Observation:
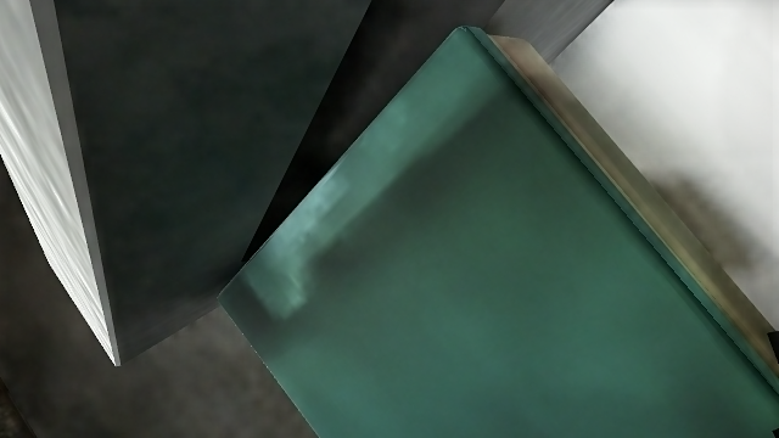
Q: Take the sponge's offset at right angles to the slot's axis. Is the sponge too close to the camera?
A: No.

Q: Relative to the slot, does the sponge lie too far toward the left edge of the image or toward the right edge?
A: It lies too far toward the left edge.

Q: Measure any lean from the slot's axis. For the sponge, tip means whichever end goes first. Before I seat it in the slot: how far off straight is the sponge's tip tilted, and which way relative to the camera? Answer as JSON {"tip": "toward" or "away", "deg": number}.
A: {"tip": "toward", "deg": 2}

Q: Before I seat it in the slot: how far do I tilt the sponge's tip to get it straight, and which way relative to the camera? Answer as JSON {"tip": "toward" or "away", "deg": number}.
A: {"tip": "away", "deg": 2}
